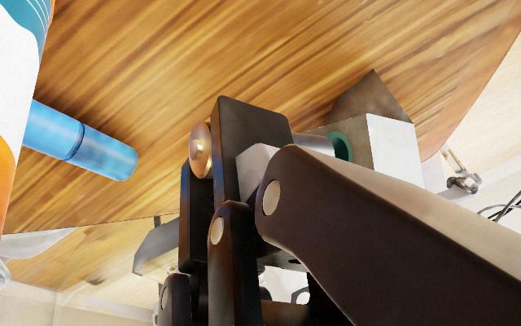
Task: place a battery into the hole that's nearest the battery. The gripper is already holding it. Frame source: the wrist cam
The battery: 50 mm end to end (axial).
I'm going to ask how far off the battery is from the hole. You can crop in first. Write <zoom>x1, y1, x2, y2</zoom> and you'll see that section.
<zoom>140, 0, 400, 260</zoom>
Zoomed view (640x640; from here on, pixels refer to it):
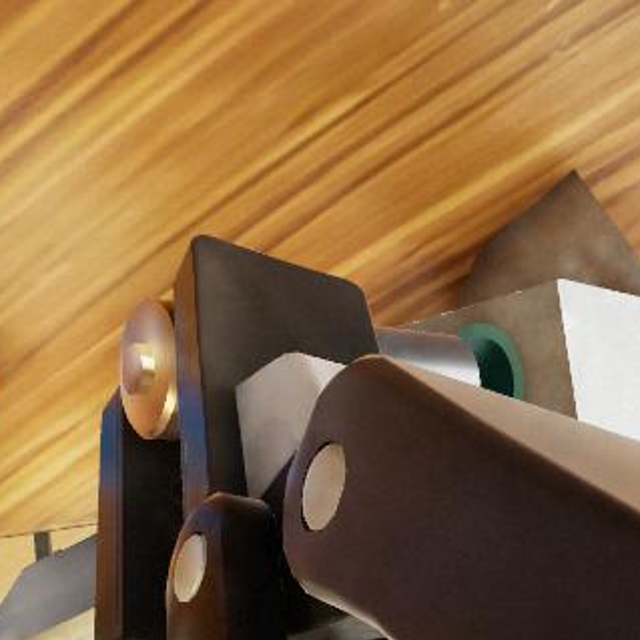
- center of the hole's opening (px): x=474, y=392
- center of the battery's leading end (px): x=450, y=391
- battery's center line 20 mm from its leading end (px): x=340, y=384
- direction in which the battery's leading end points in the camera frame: [0.81, 0.04, 0.59]
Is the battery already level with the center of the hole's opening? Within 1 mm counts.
no
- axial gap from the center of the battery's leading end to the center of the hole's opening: 6.4 mm
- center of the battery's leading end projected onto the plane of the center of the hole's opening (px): x=476, y=392
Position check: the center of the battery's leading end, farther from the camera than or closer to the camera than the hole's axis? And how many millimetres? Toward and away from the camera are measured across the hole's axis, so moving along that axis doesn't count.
0.3 mm closer
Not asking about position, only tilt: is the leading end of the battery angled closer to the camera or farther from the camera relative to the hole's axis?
closer
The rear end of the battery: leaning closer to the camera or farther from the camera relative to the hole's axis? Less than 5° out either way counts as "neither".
farther
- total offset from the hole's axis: 0.3 mm
